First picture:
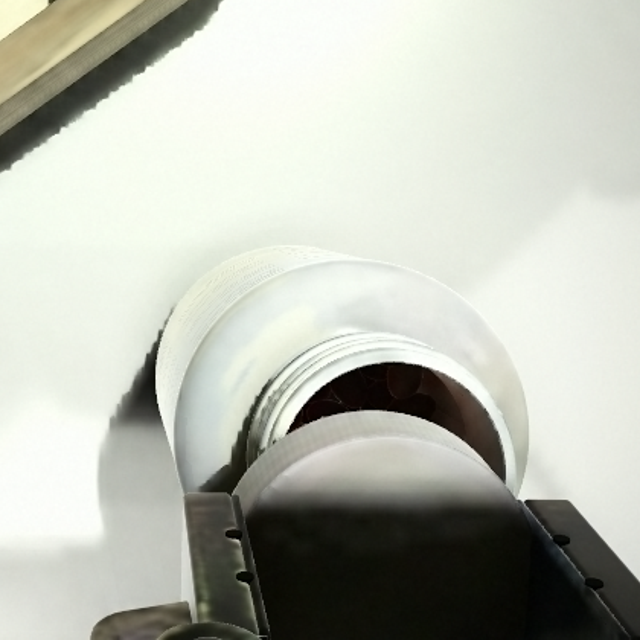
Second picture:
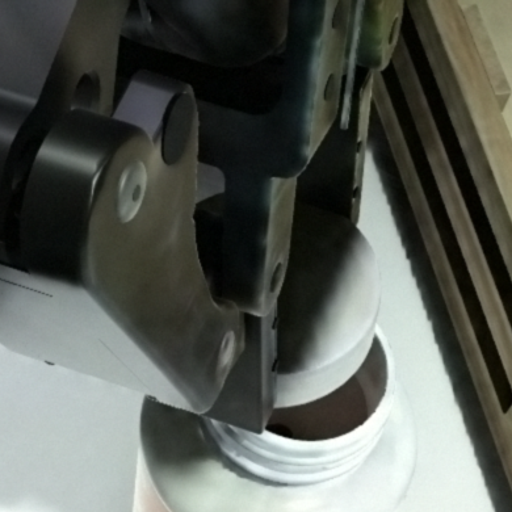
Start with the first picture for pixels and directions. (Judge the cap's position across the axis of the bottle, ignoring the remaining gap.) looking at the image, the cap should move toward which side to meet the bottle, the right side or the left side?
the right side
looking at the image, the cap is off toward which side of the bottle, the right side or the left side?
the left side
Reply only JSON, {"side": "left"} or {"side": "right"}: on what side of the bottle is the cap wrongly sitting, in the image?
{"side": "left"}
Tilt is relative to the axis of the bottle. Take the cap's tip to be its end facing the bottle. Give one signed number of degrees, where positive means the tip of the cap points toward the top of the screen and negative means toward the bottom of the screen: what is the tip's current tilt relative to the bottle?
5.5
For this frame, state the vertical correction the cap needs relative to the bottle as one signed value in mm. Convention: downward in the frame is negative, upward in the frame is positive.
+10 mm
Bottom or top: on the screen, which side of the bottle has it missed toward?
bottom
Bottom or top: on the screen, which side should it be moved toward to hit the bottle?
top
